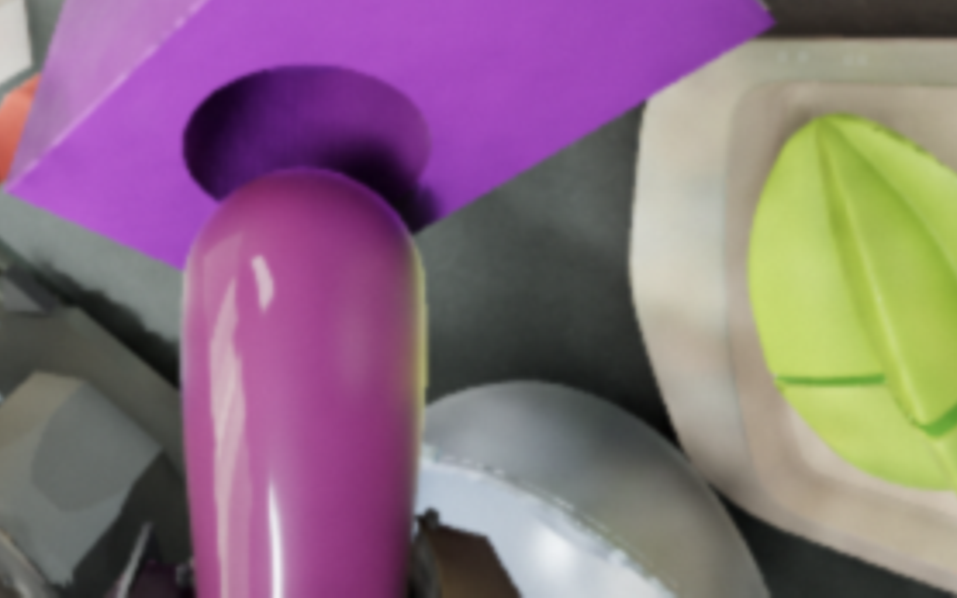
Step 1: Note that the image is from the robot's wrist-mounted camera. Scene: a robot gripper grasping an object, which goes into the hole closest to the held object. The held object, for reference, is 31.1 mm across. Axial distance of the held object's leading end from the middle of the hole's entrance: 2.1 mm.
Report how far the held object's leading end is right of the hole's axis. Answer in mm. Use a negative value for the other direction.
-0.4

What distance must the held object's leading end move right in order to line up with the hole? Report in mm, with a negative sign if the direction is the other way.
0.4

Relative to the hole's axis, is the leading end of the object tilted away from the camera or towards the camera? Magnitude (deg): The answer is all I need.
towards, 20°

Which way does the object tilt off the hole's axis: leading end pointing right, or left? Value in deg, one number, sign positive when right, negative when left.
1

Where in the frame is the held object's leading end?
(304, 173)

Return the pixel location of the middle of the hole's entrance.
(306, 153)

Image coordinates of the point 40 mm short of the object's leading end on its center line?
(302, 505)

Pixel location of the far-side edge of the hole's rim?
(307, 225)

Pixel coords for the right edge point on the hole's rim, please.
(431, 152)

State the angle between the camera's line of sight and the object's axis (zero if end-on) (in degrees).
72°

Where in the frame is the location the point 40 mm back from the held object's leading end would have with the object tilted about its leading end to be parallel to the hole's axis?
(307, 485)

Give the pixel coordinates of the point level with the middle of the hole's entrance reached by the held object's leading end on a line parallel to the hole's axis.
(303, 161)
